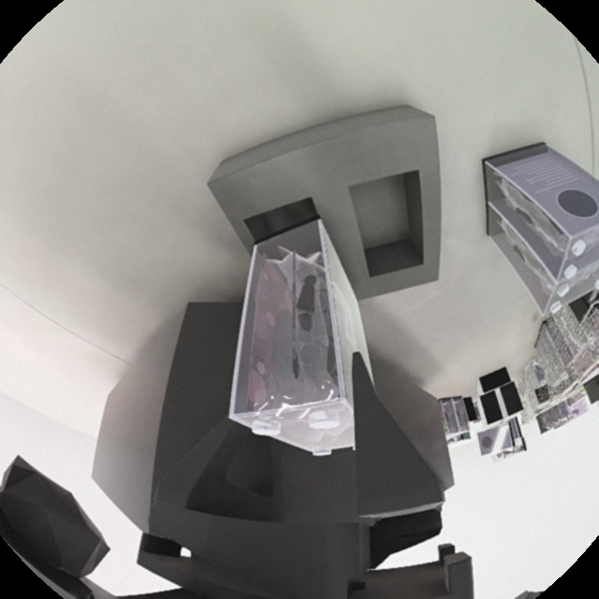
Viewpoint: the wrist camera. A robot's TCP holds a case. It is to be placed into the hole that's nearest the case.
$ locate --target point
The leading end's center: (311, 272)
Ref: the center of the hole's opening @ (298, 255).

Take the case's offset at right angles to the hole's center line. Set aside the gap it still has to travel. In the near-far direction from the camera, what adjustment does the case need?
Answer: Move it nearer the camera.
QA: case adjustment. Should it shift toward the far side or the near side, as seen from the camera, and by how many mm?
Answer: Near side, 5.3 mm
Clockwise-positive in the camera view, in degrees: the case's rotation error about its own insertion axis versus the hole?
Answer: -5°
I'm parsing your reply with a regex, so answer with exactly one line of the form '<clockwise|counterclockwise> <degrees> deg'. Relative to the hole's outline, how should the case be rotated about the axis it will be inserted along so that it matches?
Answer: clockwise 5 deg
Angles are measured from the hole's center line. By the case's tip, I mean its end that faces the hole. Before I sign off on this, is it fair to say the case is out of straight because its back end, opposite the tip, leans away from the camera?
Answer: No
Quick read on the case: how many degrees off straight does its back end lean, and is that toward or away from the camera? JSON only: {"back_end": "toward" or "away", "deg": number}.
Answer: {"back_end": "toward", "deg": 2}
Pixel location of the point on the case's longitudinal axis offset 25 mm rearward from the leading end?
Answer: (313, 297)
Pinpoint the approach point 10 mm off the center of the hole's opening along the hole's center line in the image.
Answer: (298, 263)
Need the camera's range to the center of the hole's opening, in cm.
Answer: 20.0 cm
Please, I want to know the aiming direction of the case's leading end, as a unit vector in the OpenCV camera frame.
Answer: [-0.02, -0.73, 0.68]
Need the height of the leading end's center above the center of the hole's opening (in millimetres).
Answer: 14.2
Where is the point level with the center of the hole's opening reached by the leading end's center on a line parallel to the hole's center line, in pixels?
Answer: (310, 259)
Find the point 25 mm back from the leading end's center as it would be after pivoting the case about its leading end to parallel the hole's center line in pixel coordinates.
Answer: (313, 298)
